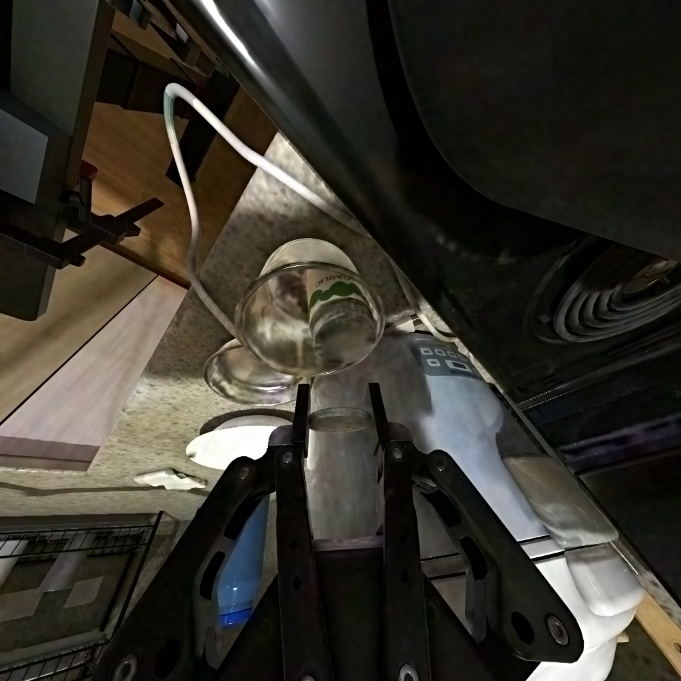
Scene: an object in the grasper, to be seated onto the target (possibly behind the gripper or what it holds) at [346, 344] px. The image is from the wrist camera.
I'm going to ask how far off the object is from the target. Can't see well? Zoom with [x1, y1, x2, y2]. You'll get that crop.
[270, 280, 460, 470]
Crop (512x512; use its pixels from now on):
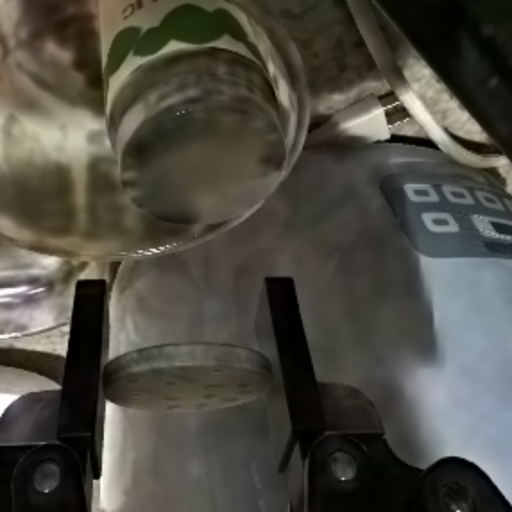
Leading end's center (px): (186, 369)
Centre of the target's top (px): (204, 173)
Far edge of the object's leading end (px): (194, 391)
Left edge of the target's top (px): (119, 187)
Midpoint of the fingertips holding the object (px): (184, 298)
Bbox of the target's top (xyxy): [119, 106, 287, 227]
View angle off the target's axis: 46.2 deg
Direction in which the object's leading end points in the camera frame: [-0.05, -0.80, 0.59]
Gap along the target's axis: 34.5 mm

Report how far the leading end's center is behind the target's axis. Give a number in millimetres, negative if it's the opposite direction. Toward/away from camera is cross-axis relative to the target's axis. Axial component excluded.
27.0

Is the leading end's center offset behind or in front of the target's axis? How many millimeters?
Behind, 27.0 mm

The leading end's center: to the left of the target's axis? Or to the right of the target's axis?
Left

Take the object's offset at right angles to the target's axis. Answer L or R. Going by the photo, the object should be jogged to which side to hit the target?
R

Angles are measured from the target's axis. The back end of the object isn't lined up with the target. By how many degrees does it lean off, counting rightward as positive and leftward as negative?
-5.3°

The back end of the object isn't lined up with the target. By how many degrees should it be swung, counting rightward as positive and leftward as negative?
+5.3°

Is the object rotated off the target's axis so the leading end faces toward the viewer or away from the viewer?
Toward

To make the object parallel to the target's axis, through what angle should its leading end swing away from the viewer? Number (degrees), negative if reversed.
8.7
